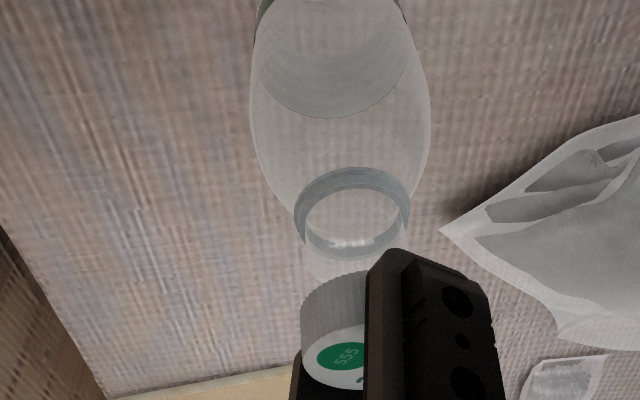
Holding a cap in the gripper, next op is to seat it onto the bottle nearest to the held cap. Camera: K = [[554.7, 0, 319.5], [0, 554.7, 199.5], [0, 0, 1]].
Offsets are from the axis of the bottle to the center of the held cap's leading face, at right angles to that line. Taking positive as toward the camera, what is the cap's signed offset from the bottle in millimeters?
+2.4 mm

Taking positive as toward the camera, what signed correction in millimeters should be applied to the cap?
-2.4 mm

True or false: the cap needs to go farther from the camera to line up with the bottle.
True

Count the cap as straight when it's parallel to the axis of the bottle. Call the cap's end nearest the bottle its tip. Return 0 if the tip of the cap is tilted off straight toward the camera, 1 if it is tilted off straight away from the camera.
0

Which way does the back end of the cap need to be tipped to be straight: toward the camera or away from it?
The back end needs to be tipped toward the camera.
